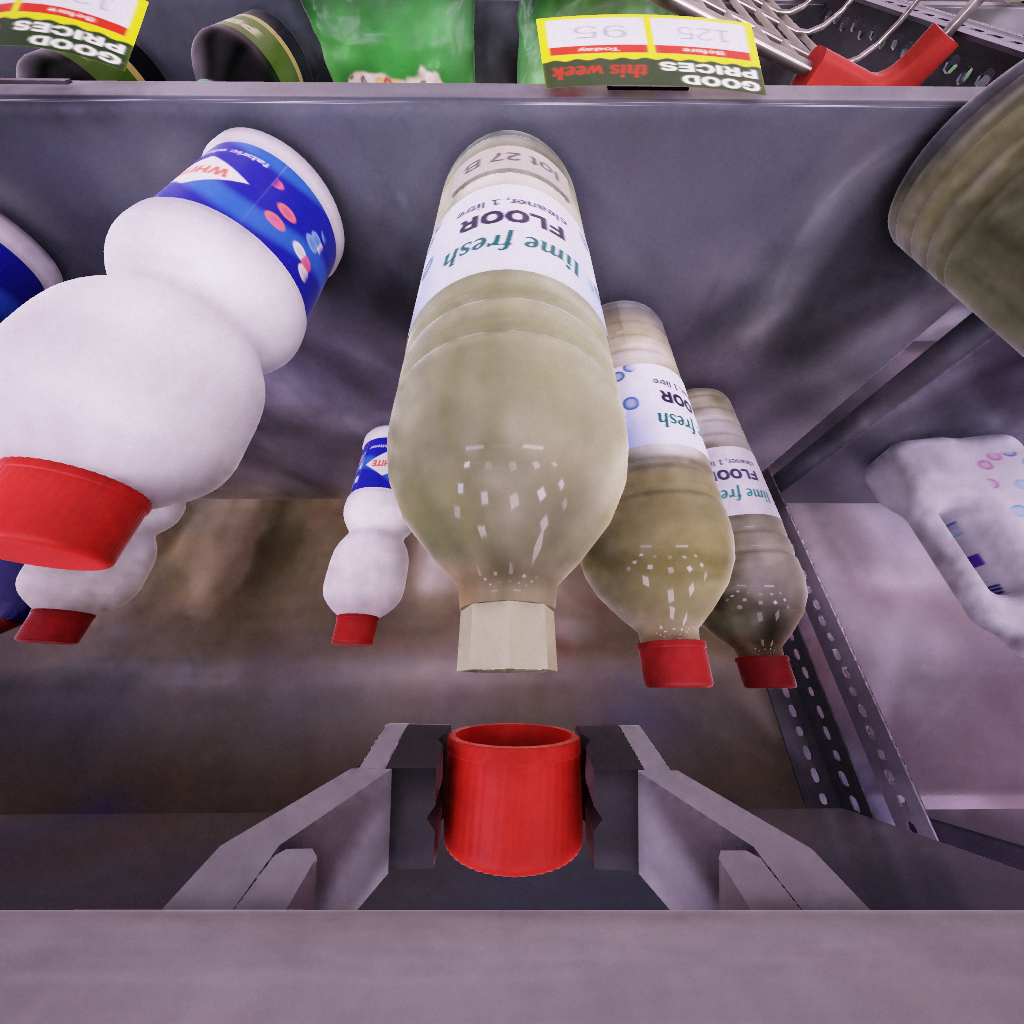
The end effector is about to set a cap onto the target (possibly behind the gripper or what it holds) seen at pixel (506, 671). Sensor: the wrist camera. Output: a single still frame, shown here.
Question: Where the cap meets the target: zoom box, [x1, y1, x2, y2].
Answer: [390, 640, 640, 890]
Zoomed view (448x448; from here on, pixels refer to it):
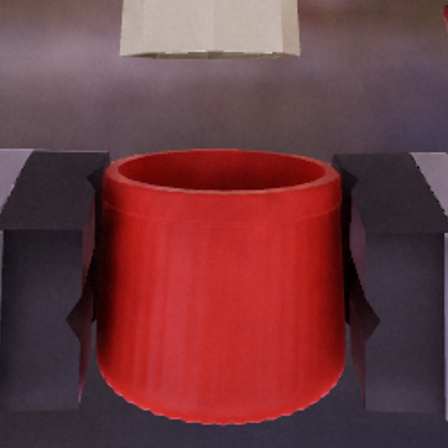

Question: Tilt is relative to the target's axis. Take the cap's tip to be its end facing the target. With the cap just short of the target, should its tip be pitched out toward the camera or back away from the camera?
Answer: Back away from the camera

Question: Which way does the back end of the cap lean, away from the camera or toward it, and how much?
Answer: Away from the camera, 4 degrees.

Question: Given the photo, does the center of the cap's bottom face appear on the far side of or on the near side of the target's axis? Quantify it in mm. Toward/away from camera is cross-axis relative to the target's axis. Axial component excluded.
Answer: Hard to tell from this view: somewhere between 11 mm to the near side and 9 mm to the far side. I'd look again from closer, or from another side.

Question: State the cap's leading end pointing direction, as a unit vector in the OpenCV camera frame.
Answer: [0.01, -0.91, 0.42]

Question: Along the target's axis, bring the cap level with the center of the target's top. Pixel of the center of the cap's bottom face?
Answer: [221, 56]

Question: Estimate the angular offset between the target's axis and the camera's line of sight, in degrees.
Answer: 87

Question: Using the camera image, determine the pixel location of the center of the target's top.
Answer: [209, 56]

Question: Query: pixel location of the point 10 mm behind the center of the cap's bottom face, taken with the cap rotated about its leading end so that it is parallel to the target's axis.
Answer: [222, 265]

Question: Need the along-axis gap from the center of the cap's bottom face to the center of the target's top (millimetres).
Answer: 13

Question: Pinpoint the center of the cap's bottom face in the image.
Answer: [221, 167]
